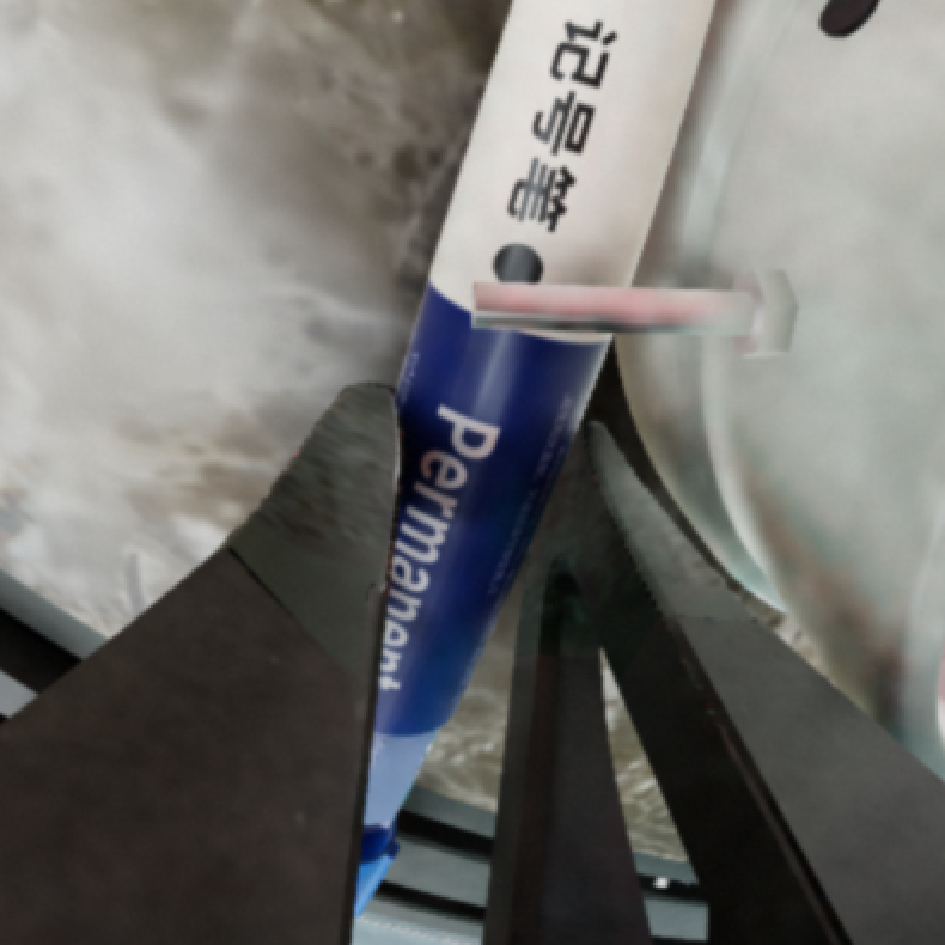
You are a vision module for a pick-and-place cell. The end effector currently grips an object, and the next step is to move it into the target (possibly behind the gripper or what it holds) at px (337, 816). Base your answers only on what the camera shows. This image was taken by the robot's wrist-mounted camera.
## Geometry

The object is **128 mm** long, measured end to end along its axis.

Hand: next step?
Shift the object 2 mm away from the camera. Then guide it straight in.
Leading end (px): [347, 789]
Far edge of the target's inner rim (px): [354, 777]
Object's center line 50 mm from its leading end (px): [434, 558]
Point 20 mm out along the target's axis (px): [365, 751]
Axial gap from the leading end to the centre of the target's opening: 12 mm
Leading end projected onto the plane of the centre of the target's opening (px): [331, 825]
